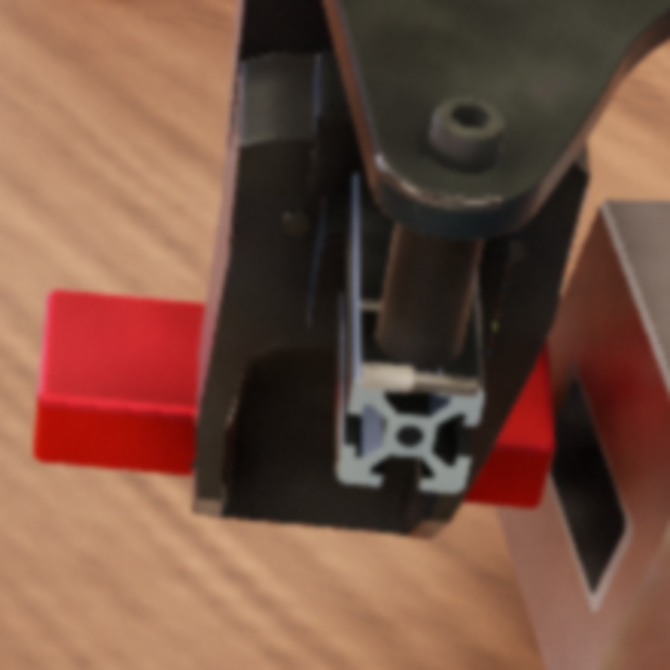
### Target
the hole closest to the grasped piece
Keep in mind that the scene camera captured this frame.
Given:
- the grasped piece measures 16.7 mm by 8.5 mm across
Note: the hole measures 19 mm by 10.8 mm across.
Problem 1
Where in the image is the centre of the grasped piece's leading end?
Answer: x=545, y=422
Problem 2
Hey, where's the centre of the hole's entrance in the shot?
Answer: x=583, y=485
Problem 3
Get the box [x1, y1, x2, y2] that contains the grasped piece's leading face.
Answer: [534, 331, 557, 514]
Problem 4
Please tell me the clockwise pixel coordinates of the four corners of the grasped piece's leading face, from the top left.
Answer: x=549, y=331, x=557, y=449, x=540, y=514, x=534, y=396
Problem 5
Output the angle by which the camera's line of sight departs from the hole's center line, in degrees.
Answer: 67
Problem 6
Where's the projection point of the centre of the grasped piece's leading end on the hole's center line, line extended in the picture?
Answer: x=558, y=486
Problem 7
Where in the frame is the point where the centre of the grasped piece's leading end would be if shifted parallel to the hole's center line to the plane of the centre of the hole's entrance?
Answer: x=570, y=422
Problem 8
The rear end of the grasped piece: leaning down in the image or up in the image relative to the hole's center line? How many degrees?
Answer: 6° up
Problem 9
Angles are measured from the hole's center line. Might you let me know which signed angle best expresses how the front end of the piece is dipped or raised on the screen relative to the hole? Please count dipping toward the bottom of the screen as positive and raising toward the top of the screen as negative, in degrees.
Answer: +6°
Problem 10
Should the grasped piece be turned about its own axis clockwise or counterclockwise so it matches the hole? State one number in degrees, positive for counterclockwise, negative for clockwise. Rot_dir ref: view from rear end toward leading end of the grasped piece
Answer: -4
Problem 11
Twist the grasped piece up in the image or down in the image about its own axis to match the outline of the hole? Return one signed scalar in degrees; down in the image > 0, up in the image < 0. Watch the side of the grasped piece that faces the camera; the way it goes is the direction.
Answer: 4
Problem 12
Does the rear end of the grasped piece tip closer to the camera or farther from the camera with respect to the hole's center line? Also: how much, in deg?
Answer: 13° farther
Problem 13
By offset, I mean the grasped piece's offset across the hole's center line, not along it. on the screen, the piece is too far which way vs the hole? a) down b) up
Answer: b
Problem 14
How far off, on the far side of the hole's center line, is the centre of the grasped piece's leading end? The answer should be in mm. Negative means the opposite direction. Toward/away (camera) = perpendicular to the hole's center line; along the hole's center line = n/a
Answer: 3.3
